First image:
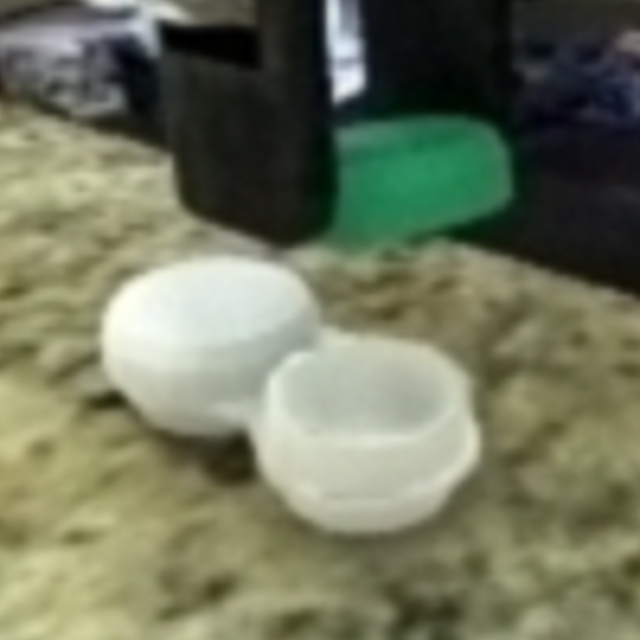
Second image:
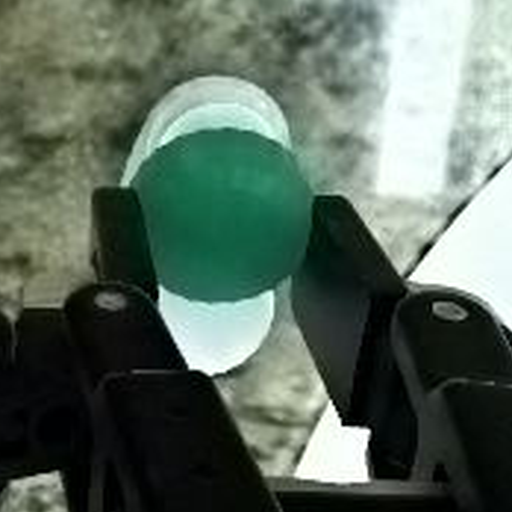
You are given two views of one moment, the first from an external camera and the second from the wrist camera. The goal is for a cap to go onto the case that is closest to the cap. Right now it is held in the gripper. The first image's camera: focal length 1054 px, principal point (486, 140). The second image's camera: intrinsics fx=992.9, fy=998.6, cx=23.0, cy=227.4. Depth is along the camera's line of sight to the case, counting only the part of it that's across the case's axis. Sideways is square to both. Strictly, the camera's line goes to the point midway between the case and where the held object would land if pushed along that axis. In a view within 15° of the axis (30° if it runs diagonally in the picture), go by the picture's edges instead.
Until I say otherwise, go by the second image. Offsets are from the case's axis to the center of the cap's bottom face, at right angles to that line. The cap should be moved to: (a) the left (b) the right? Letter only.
b
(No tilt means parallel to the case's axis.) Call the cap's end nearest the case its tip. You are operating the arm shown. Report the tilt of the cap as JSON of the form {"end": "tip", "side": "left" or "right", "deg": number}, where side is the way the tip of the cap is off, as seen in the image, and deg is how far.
{"end": "tip", "side": "right", "deg": 6}
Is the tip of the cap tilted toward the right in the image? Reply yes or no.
yes
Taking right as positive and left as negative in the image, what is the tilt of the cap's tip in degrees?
6°
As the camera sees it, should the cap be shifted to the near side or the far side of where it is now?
the far side
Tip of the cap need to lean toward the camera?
No
